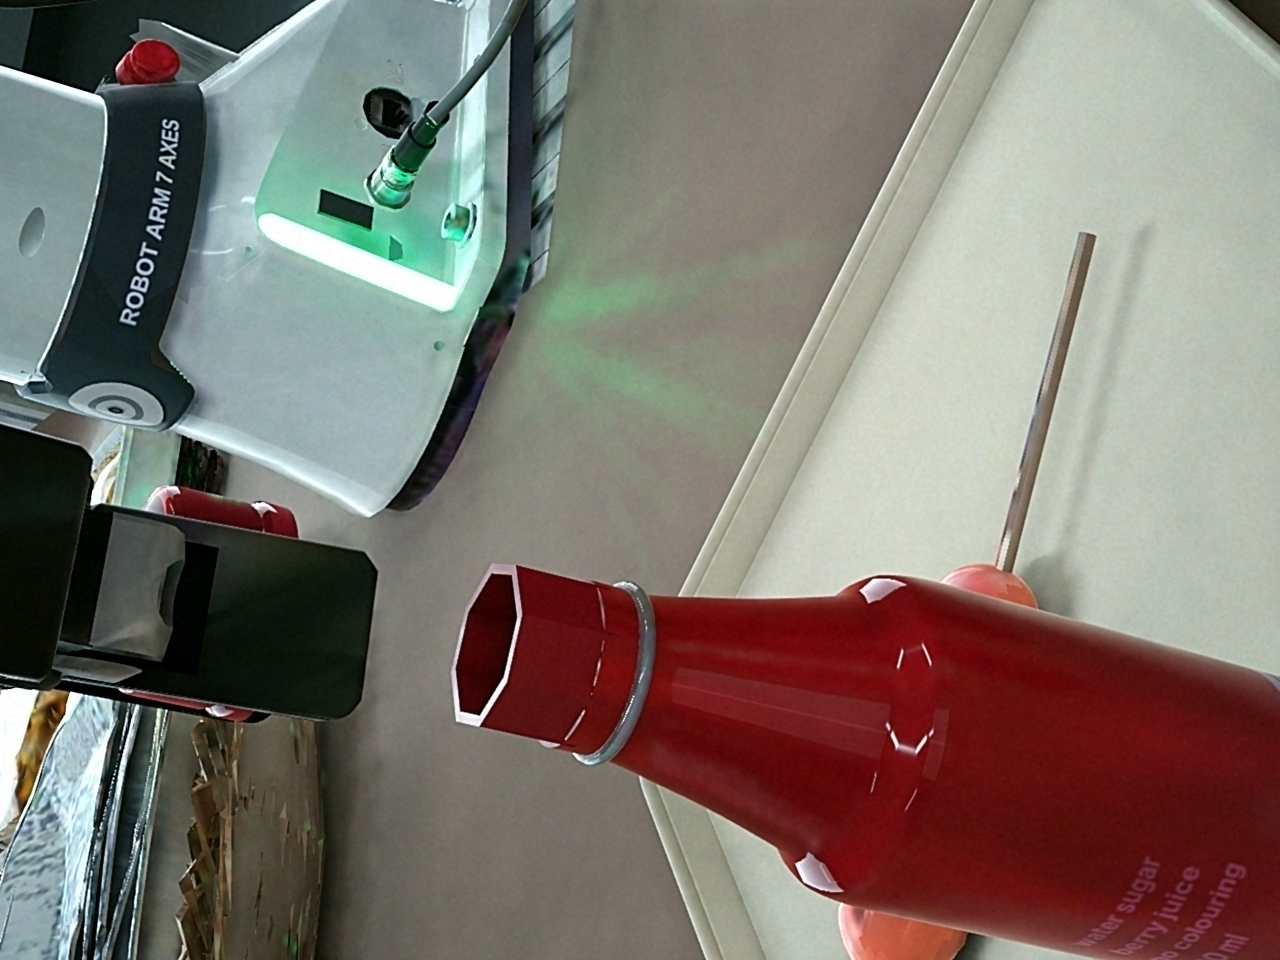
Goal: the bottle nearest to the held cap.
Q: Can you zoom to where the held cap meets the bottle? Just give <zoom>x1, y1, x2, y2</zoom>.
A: <zoom>190, 290, 720, 820</zoom>
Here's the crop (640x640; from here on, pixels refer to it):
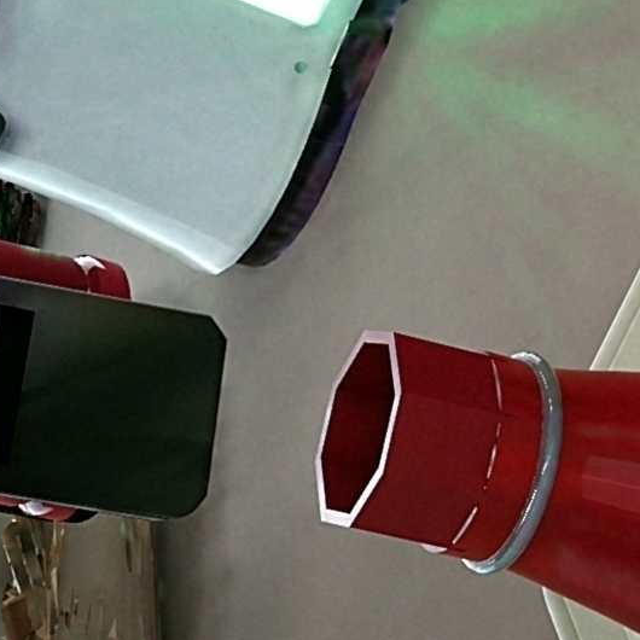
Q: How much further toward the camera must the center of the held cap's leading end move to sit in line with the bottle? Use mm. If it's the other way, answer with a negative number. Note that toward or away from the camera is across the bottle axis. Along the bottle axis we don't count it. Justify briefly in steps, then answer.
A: Leading end at (85, 390), bottle at (357, 427)
Gap along the axis ≈ 30.9 mm
Pushed straight on, it lands at (341, 450)
Its miss has a component of 9.8 px away from the camera
Scale that way ≈ 3.01 px/mm
Offset = 9.8 / 3.01 = 3.3 mm
=> 3.3
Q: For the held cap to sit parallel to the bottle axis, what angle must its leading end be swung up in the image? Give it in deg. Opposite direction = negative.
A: -1
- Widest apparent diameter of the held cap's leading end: 265 px
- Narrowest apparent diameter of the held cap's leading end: 70 px
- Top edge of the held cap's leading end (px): (114, 261)
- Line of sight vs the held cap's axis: 75 degrees
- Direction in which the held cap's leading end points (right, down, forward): [0.90, 0.22, 0.39]
